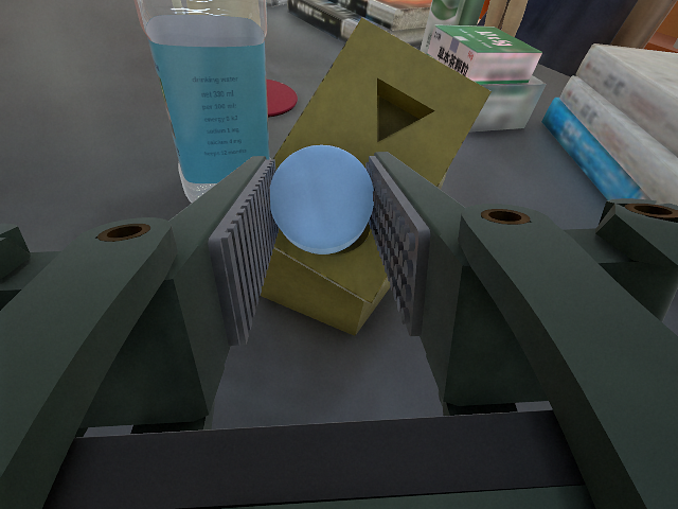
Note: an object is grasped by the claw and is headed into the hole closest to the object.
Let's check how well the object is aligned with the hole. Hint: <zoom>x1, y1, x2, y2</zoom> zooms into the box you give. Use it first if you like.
<zoom>220, 120, 420, 320</zoom>
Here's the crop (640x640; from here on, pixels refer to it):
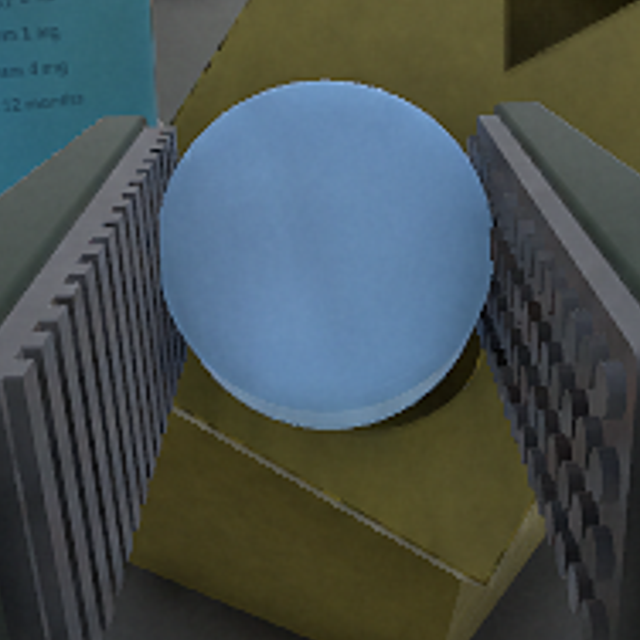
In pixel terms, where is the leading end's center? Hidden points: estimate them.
(329, 283)
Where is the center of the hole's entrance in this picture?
(367, 301)
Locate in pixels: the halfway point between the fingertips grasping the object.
(326, 227)
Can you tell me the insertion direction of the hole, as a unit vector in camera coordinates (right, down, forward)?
[-0.04, 0.10, 0.99]
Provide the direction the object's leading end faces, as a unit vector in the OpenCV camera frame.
[-0.03, 0.07, 1.00]
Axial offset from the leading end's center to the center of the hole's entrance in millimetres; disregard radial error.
Hard to tell when looking along the axis: probably 11 to 26 mm. A side view would help.
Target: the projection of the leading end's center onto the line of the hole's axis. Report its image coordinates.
(371, 263)
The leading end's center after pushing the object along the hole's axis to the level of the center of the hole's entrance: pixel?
(330, 318)
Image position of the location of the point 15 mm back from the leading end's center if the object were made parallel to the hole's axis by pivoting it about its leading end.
(328, 247)
